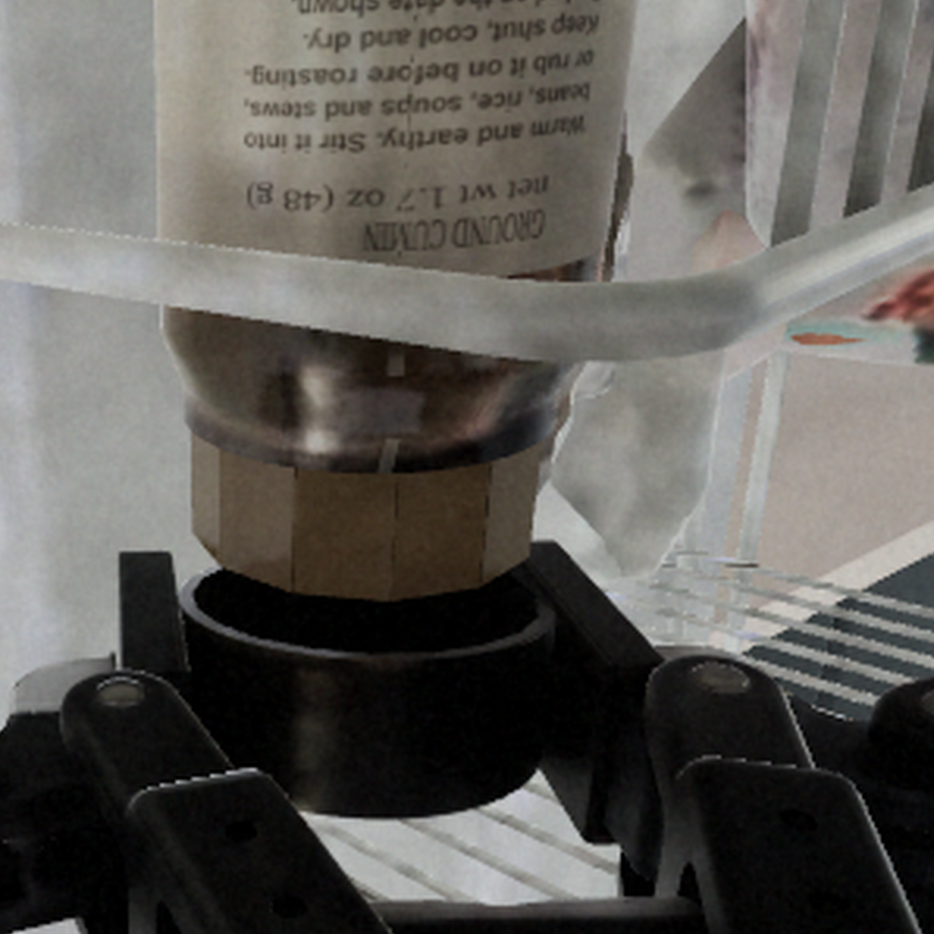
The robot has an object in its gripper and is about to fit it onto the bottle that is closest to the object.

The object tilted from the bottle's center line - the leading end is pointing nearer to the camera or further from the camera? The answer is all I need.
Further
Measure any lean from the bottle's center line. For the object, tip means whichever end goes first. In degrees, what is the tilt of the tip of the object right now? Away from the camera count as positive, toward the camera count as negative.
+9°
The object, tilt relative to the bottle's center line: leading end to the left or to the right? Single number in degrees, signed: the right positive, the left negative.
0
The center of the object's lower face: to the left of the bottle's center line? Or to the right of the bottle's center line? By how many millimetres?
Right, 0.5 mm
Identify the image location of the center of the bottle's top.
(358, 528)
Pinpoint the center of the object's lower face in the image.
(360, 596)
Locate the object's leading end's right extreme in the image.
(557, 605)
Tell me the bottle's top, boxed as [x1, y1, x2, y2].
[195, 471, 530, 599]
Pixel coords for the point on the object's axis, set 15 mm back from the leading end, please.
(355, 712)
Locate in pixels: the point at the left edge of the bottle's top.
(194, 522)
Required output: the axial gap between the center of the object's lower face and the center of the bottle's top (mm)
8.8 mm
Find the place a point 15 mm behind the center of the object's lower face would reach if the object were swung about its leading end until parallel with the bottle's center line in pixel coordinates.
(355, 703)
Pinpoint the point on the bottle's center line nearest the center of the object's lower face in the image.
(355, 595)
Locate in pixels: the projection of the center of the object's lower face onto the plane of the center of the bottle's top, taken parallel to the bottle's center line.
(363, 528)
